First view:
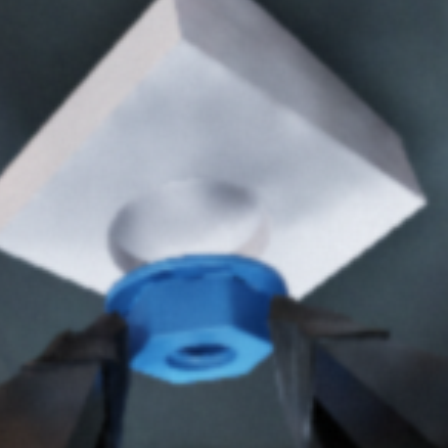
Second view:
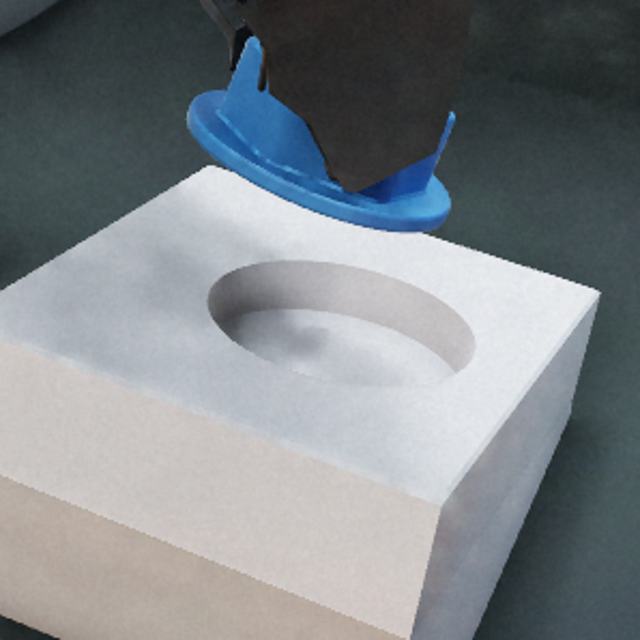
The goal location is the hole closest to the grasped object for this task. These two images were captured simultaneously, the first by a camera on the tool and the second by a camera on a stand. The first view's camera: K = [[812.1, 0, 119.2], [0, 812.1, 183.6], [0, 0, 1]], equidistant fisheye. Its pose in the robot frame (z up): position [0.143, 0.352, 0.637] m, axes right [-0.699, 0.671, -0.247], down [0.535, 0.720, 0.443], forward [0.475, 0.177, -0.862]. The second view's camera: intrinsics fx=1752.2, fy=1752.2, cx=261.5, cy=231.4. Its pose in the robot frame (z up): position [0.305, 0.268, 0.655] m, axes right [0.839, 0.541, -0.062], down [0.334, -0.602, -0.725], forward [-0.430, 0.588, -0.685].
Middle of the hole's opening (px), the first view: (190, 239)
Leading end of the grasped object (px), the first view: (196, 296)
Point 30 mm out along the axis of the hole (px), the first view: (206, 357)
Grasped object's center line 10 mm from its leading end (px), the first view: (200, 345)
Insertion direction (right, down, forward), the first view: [-0.05, -0.70, 0.72]
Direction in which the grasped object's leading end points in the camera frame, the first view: [-0.04, -0.83, 0.56]
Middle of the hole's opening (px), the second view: (341, 319)
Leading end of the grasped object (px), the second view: (315, 167)
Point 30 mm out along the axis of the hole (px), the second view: (385, 103)
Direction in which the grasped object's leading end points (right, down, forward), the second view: [-0.36, 0.87, 0.33]
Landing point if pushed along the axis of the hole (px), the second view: (286, 322)
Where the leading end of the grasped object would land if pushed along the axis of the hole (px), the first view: (184, 213)
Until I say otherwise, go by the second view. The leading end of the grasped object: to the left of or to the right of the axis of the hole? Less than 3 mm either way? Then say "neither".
Left
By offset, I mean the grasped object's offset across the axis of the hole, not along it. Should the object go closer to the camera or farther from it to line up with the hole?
Farther
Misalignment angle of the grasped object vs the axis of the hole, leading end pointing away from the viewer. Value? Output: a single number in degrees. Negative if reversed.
-3
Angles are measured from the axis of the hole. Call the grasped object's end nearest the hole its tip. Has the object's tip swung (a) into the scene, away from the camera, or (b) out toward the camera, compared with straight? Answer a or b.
b
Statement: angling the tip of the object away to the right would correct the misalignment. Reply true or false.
true
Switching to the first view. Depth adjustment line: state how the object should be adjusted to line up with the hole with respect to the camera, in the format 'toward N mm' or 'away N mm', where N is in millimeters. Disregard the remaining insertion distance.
away 8 mm
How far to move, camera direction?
8 mm away from the camera.
